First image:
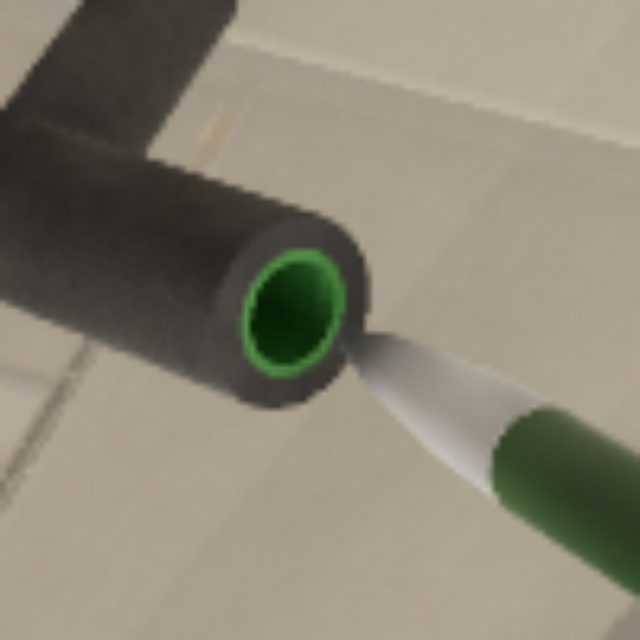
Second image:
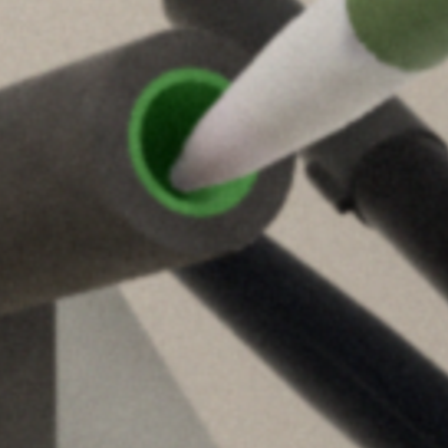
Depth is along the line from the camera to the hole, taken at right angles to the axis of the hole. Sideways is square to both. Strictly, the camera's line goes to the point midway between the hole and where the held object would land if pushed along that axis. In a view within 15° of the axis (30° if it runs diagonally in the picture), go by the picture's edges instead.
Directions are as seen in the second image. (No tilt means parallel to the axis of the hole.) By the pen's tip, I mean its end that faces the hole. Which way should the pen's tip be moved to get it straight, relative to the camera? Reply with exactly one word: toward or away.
away
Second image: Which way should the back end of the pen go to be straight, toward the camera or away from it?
Toward the camera, by 5°.
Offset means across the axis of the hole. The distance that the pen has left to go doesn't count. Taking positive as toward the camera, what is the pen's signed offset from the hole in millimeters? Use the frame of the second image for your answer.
+3.8 mm
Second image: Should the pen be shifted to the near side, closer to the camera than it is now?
No
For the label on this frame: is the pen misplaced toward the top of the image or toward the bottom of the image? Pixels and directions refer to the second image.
Bottom
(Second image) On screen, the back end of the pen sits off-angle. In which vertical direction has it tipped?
Up
